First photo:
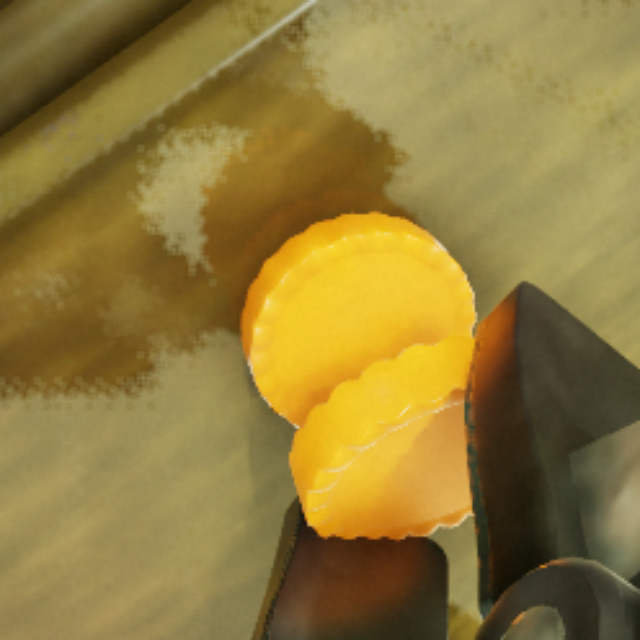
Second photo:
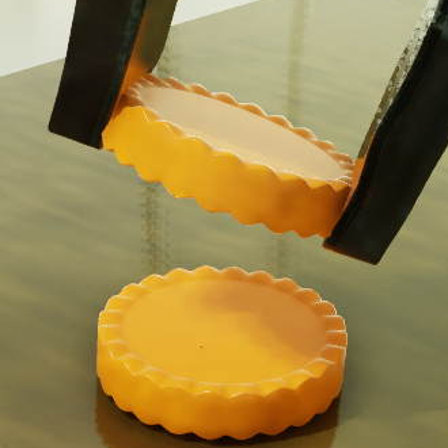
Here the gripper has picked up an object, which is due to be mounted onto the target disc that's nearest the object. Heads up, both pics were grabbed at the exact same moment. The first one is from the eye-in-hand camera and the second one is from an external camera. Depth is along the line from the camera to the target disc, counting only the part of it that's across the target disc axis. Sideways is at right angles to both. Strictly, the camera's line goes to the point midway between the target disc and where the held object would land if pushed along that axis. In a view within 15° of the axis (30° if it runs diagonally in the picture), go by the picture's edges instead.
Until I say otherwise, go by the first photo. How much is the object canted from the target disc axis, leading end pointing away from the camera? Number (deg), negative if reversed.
-18
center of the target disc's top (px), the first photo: (369, 342)
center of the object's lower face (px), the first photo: (425, 422)
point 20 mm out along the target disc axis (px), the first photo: (423, 429)
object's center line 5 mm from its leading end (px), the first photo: (441, 458)
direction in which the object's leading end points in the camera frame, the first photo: [-0.35, -0.77, 0.53]
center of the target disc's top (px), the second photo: (224, 323)
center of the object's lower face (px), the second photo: (223, 178)
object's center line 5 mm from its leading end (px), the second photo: (238, 141)
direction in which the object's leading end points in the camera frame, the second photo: [-0.39, 0.89, 0.22]
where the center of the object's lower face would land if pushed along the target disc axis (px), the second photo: (213, 325)
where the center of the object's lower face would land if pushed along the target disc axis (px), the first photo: (368, 332)
